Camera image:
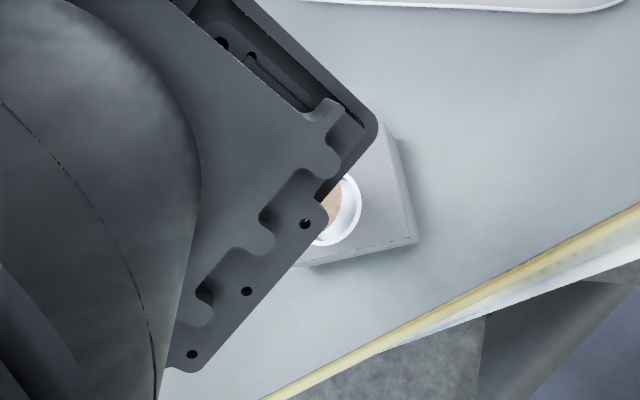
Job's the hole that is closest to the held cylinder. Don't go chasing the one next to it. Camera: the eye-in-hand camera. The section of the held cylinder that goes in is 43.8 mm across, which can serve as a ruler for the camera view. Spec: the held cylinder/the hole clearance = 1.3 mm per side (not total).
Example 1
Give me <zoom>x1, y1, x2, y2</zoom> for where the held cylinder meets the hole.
<zoom>250, 130, 410, 290</zoom>
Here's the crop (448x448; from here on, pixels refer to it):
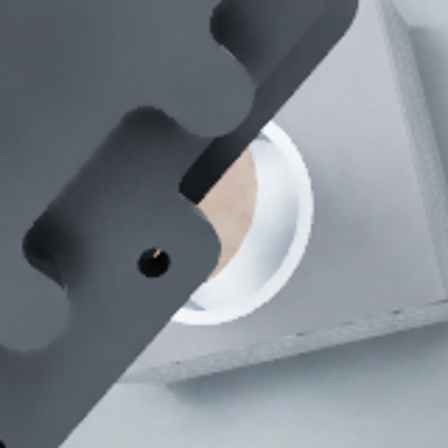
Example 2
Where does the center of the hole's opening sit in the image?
(204, 212)
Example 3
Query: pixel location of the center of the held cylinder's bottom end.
(160, 195)
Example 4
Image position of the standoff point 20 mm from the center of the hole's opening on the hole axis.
(168, 197)
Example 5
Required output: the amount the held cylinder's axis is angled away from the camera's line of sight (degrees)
28
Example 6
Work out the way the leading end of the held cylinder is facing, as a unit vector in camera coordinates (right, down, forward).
[0.41, 0.19, 0.89]
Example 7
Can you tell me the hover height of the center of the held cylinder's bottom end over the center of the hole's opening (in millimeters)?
28.9
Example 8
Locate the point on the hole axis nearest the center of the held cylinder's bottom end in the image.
(151, 190)
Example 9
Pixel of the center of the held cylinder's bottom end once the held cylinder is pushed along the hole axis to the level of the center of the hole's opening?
(213, 216)
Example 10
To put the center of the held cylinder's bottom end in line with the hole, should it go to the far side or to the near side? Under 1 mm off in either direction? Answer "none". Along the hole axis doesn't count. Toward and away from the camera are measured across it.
Far side
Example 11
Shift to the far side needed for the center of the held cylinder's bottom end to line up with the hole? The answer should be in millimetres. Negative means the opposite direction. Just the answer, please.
2.5
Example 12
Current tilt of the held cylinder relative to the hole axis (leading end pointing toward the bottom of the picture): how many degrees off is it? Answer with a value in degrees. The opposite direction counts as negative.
1
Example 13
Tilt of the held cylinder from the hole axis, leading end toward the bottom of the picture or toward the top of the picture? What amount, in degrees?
1 degree down
